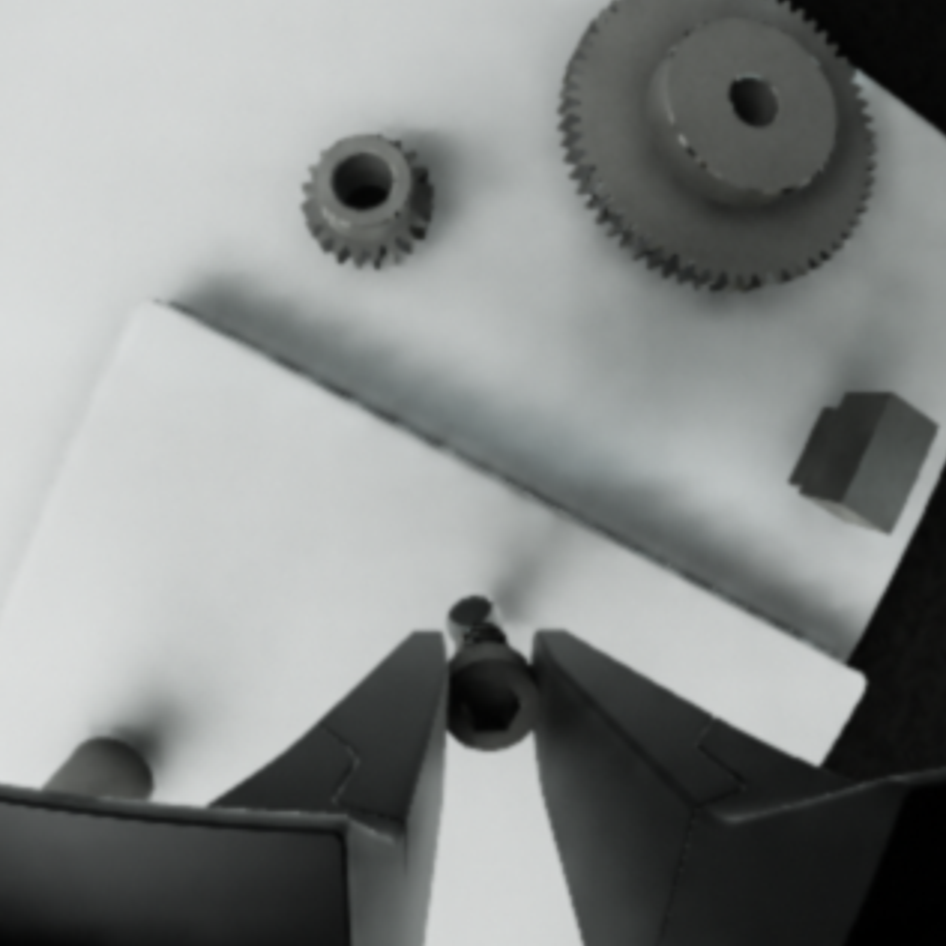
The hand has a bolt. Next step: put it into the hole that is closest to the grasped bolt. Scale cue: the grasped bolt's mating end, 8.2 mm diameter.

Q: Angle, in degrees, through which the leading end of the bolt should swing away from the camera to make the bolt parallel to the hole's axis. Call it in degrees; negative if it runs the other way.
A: -2

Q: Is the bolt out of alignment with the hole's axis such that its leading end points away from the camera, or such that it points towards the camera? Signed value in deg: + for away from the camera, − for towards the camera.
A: 2

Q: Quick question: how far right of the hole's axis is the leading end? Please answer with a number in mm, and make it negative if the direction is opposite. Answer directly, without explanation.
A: 0

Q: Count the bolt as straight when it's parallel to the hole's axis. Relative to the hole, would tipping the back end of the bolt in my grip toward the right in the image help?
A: Yes

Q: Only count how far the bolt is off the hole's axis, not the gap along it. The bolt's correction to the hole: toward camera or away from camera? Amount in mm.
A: Toward camera, 2 mm.

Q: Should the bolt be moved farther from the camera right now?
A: No
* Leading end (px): [481, 645]
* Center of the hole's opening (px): [474, 622]
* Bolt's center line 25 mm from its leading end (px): [489, 698]
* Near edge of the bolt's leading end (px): [474, 621]
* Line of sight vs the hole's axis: 16°
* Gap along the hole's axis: 7 mm
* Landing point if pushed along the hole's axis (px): [477, 632]
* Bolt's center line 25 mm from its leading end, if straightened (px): [499, 701]
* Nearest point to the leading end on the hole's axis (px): [478, 635]
